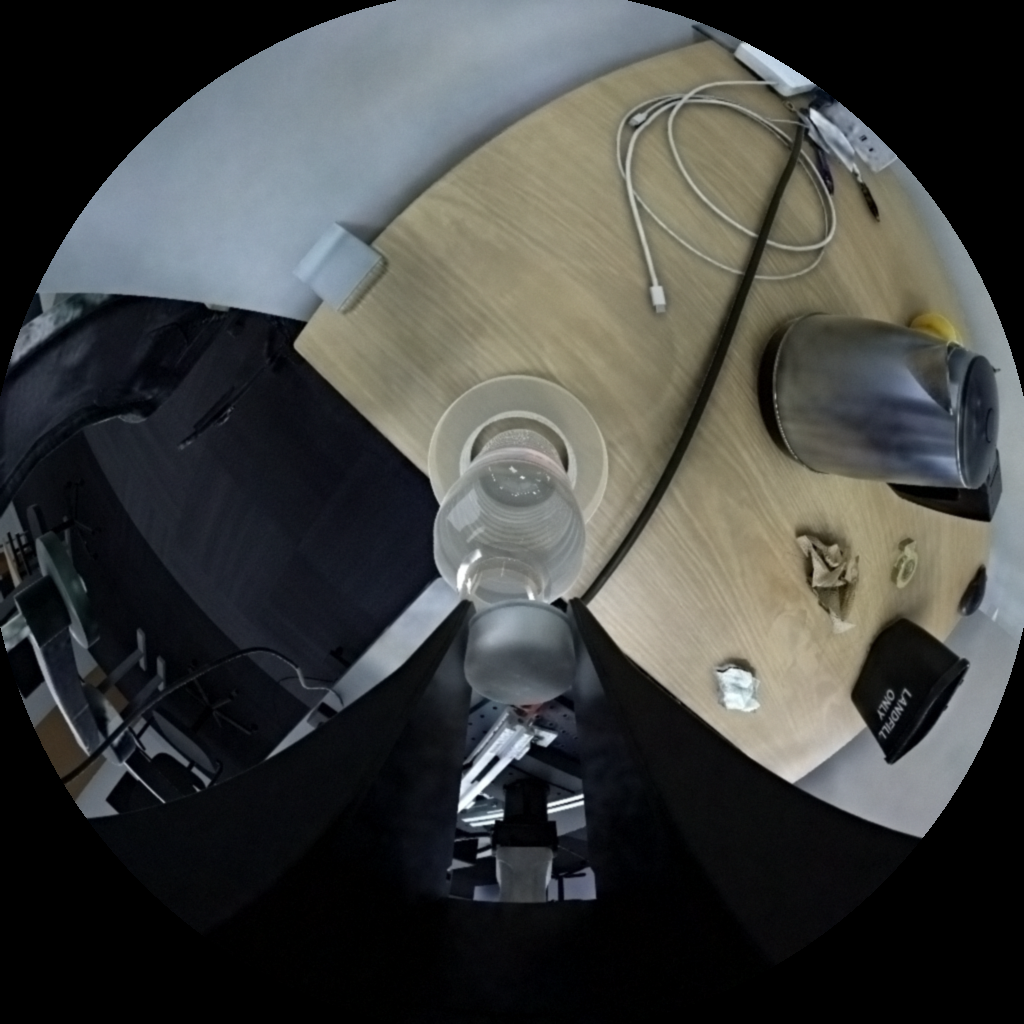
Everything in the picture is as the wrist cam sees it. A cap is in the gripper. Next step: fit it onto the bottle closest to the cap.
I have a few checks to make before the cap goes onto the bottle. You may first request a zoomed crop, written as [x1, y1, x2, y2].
[400, 510, 620, 730]
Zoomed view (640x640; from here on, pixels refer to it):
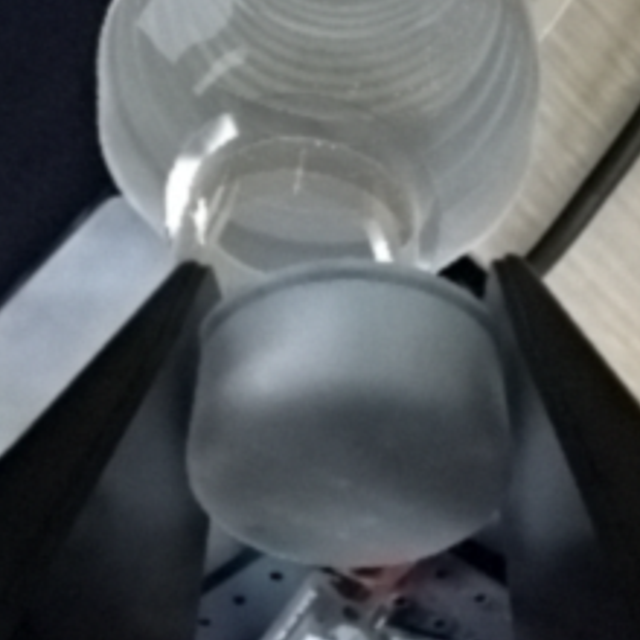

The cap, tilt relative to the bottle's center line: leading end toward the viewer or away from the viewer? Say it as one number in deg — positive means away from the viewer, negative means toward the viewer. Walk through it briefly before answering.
Leading end at [351, 378]
10 mm back along its center line: [349, 466]
If it were straight, that would be at [348, 455]
The difference has a component of 11.5 px away from the viewer
At about 8.66 px/mm, that's 11.5 / 8.66 = 1.3 mm
Its rear end leans asin(1.3 / 10) = 7° that way, so its leading end points toward the viewer
Final answer: -7

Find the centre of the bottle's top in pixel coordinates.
[294, 281]

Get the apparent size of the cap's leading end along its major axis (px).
326 px

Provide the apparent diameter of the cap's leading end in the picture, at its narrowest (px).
219 px

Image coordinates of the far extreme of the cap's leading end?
[339, 475]

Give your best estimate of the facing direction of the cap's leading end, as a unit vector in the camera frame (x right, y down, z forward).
[0.03, -0.45, 0.89]

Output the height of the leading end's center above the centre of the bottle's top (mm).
14.8 mm

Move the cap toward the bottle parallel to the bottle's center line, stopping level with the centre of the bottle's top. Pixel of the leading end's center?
[355, 284]
